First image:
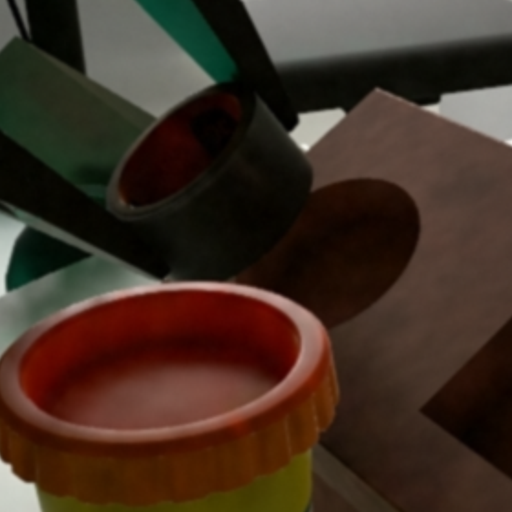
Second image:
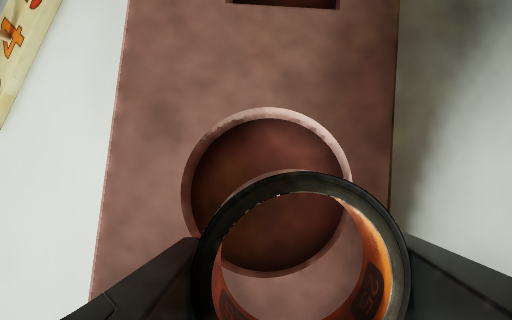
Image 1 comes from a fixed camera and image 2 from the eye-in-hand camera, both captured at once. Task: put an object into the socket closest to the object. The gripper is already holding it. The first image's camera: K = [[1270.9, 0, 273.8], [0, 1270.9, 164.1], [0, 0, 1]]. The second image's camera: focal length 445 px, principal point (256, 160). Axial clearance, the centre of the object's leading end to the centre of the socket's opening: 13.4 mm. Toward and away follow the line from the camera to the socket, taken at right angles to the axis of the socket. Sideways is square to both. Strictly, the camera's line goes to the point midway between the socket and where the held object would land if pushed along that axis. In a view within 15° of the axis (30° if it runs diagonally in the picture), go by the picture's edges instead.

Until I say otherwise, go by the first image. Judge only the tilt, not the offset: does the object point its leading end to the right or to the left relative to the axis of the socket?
Right
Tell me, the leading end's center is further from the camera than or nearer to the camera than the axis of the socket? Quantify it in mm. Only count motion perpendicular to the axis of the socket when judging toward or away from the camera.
Further, 15 mm
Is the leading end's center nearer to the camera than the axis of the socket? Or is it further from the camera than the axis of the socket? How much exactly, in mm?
Further, 15 mm
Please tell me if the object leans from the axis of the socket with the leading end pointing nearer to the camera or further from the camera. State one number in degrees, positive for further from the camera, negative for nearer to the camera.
-6
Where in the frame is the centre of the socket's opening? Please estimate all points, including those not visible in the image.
(325, 253)
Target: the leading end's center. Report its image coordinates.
(238, 218)
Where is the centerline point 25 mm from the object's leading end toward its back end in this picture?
(178, 150)
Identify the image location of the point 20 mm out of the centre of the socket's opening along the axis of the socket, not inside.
(288, 198)
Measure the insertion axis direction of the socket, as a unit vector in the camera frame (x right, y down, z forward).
[0.45, 0.70, 0.55]
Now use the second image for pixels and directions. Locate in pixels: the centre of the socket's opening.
(265, 190)
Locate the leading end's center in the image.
(291, 255)
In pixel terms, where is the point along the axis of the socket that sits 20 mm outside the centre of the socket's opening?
(263, 185)
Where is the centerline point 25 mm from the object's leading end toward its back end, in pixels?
(303, 281)
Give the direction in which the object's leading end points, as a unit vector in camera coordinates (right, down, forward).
[-0.01, 0.00, 1.00]
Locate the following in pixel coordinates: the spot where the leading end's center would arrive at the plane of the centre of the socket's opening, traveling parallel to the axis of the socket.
(290, 252)
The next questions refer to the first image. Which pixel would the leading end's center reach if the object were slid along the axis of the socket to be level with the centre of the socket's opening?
(263, 253)
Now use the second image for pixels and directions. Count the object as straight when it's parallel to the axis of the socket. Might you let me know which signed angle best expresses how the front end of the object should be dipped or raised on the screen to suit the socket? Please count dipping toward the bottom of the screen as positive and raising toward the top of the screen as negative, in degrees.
+7°
